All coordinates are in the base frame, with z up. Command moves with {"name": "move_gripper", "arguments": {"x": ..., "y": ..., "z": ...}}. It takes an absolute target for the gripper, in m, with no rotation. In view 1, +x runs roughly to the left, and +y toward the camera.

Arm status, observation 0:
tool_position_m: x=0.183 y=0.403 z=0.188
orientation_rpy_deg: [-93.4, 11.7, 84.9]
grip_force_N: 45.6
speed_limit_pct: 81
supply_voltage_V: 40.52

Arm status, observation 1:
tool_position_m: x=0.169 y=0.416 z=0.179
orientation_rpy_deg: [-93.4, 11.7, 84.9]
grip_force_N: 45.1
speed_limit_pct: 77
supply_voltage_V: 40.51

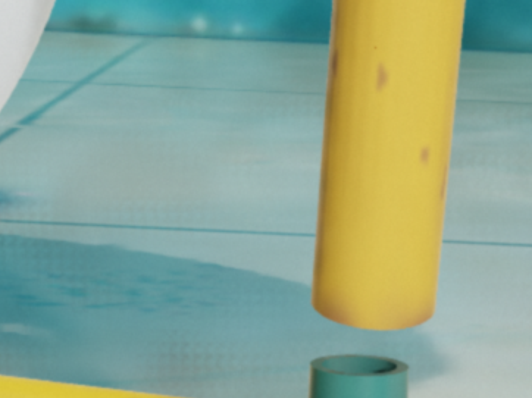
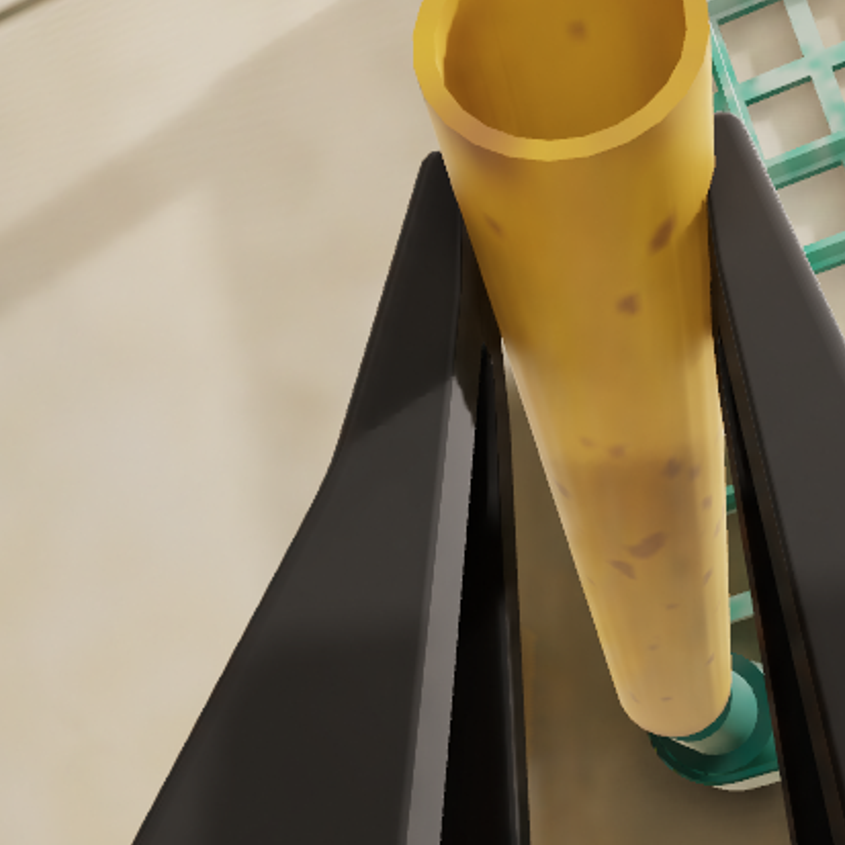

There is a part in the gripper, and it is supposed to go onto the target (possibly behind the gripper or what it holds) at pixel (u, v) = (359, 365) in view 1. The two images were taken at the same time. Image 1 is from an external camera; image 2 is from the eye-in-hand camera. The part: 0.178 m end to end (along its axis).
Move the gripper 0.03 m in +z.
{"name": "move_gripper", "arguments": {"x": 0.169, "y": 0.416, "z": 0.209}}
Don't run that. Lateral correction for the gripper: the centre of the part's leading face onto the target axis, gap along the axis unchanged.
{"name": "move_gripper", "arguments": {"x": 0.171, "y": 0.416, "z": 0.179}}
